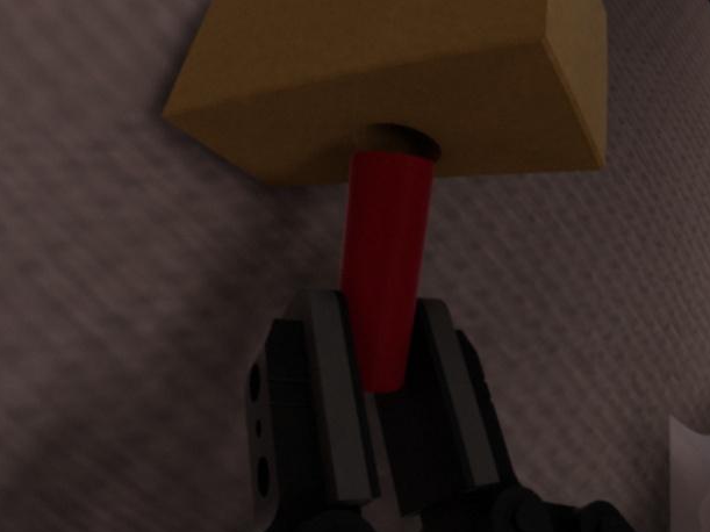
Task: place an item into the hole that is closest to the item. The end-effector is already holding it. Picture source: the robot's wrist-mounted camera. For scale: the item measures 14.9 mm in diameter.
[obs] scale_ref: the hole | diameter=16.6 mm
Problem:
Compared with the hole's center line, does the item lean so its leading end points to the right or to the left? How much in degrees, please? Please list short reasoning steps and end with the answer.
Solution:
Leading end at [393, 160]
30 mm back along its center line: [373, 327]
If it were straight, that would be at [354, 324]
The difference has a component of 19.9 px to the right
At about 5.89 px/mm, that's 19.9 / 5.89 = 3.4 mm
Its back end leans asin(3.4 / 30) = 7° that way, so its leading end points to the left
=> Left, 7°
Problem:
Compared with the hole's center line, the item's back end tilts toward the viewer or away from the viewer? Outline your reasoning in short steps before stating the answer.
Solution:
If it were straight, the item would be seen about 65° from end-on
It's seen about 80° from end-on
Its back end leans 80 - 65 = 15° away from the viewer, so its leading end points toward the viewer
=> Away
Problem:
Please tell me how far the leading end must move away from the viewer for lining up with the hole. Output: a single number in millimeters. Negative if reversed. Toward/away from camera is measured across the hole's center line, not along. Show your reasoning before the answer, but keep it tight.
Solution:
Leading end at [393, 160], hole at [397, 146]
Gap along the axis ≈ 4.0 mm
Pushed straight in, it lands at [397, 140]
Its miss has a component of 5.7 px toward the viewer
Scale that way ≈ 2.47 px/mm
Offset = 5.7 / 2.47 = 2.3 mm
=> +2.3
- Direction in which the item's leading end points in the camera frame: [0.12, -0.99, 0.05]
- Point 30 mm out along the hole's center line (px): [360, 303]
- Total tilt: 17°
